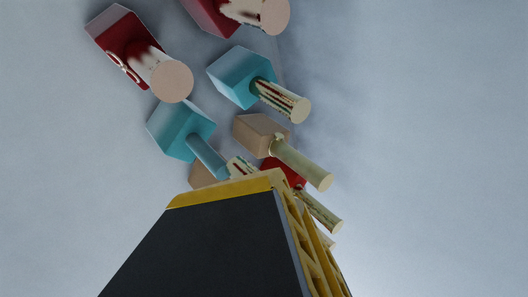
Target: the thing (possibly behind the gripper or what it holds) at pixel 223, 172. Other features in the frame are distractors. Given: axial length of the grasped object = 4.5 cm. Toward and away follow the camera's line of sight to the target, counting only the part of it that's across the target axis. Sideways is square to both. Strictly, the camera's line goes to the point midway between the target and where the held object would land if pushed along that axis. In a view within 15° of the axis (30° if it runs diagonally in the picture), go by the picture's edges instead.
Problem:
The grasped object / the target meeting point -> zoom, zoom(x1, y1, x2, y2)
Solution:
zoom(200, 120, 300, 220)
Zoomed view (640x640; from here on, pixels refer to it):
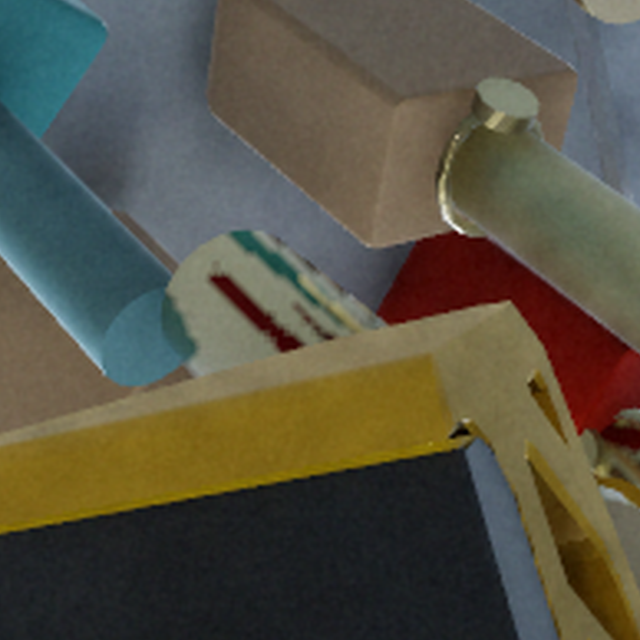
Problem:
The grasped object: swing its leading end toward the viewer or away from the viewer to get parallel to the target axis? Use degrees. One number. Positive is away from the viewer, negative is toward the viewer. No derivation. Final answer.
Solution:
-12
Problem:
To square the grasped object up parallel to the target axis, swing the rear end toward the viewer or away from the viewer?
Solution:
Away
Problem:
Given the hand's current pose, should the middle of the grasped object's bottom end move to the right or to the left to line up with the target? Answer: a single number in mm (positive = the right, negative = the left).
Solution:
-6.4
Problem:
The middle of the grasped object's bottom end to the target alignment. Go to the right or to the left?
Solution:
Left
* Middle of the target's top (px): [153, 337]
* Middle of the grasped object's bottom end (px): [233, 302]
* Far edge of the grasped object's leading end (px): [276, 347]
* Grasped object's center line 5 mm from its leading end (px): [261, 328]
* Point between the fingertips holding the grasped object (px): [512, 411]
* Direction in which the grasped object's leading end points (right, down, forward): [-0.52, -0.34, 0.78]
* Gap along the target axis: 2.1 mm
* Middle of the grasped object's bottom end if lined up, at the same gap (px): [166, 352]
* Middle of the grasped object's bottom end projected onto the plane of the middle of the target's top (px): [219, 289]
